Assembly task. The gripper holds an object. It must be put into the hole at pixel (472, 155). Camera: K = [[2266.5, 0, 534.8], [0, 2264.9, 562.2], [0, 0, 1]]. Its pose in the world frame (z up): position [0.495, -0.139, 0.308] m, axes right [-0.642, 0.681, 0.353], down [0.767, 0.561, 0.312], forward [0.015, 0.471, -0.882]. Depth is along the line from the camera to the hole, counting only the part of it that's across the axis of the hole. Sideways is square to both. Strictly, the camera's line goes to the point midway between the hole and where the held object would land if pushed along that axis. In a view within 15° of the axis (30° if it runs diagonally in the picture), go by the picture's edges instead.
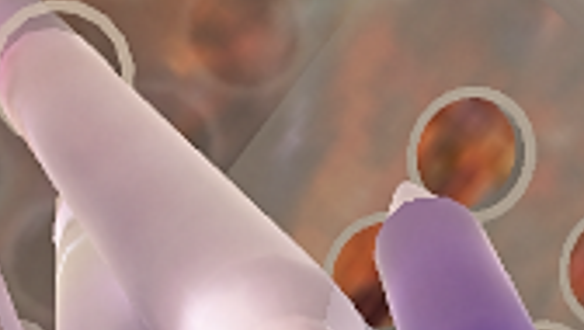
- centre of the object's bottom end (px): (404, 188)
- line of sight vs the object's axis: 22°
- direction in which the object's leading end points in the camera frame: [-0.19, -0.49, 0.85]
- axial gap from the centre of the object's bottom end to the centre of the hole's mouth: 3.7 mm
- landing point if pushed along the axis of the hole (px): (393, 181)
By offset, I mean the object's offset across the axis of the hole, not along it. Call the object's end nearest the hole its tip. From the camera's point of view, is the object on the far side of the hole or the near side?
The near side
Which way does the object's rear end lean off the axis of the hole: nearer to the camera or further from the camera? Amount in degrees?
3° nearer
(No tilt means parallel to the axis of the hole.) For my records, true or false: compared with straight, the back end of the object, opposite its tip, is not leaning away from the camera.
True
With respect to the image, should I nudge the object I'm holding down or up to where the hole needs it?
up
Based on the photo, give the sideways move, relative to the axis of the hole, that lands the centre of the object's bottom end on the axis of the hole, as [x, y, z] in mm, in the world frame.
[-7.2, 4.6, 0.0]
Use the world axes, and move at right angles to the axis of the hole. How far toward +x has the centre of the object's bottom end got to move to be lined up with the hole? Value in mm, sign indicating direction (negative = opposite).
-7.2
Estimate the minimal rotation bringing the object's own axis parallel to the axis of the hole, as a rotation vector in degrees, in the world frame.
[1, -14, 0]
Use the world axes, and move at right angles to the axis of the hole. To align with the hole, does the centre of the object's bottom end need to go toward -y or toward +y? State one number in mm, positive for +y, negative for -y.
+4.6
